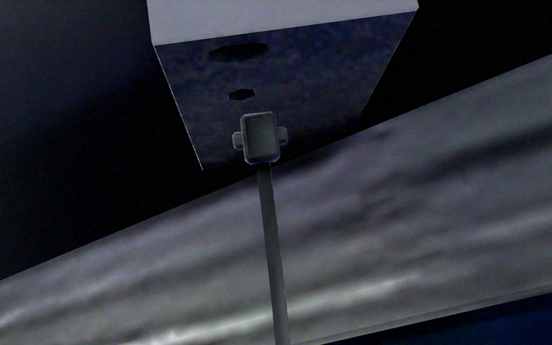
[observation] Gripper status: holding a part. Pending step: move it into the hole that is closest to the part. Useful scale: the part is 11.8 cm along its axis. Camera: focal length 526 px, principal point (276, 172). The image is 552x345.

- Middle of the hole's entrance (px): (239, 53)
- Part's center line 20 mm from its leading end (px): (264, 214)
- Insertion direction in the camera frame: [-0.17, -0.96, 0.24]
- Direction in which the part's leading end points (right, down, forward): [-0.07, -0.99, 0.11]
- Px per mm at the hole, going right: 4.8
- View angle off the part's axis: 77 deg
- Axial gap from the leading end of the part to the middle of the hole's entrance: 14.3 mm
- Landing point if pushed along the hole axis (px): (246, 50)
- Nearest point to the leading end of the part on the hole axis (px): (249, 116)
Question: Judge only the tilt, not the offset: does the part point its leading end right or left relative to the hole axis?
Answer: Right
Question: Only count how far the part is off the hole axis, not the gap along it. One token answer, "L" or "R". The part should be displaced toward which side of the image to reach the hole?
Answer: L
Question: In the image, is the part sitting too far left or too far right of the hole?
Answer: Right
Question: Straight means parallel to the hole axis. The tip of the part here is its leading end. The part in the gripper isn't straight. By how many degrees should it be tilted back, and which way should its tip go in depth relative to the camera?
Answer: 8°, tip away from the camera
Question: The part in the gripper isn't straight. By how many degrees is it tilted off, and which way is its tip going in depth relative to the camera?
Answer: 8°, tip toward the camera
